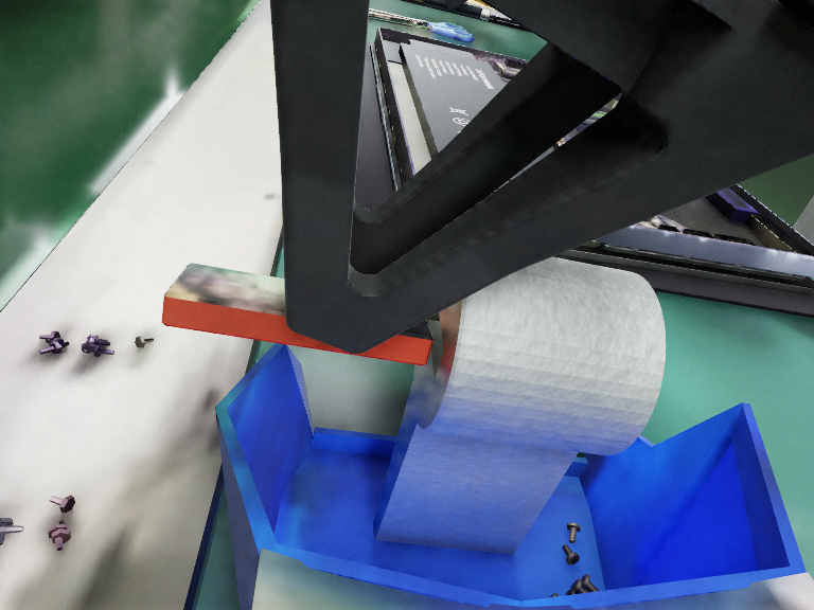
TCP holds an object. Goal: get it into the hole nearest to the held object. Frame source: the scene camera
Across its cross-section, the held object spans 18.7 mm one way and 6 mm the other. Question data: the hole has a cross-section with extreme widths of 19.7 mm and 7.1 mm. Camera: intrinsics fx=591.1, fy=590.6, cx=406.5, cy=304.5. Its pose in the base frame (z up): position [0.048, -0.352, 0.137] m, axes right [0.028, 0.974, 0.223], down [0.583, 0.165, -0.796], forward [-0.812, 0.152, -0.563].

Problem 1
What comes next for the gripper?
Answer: Twist the object 15 degrees clockwise, as seen from its back end. Then slide it straight in.
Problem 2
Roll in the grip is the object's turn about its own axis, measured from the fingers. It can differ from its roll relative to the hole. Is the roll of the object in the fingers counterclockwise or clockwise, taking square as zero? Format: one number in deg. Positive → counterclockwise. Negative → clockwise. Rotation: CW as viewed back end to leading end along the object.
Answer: 17
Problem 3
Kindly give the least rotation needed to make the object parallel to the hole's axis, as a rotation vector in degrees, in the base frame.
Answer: [1, 0, -1]
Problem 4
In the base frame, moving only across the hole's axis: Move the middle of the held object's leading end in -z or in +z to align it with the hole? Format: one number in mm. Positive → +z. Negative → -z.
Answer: 0
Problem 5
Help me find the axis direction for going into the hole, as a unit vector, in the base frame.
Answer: [0.00, 1.00, 0.00]
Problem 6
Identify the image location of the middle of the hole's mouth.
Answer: (435, 333)
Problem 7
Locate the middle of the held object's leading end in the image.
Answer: (424, 332)
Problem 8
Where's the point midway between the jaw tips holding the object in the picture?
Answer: (327, 305)
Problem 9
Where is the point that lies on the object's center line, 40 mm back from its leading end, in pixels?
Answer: (215, 298)
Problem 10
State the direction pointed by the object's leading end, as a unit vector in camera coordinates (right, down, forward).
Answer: [0.97, 0.17, 0.18]
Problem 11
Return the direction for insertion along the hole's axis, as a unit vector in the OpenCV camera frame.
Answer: [0.97, 0.17, 0.15]
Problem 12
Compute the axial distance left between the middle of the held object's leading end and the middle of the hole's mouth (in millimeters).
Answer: 2 mm
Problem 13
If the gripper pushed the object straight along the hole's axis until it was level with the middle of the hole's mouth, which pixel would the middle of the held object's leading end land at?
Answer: (434, 334)
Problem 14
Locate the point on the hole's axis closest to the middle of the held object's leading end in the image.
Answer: (424, 331)
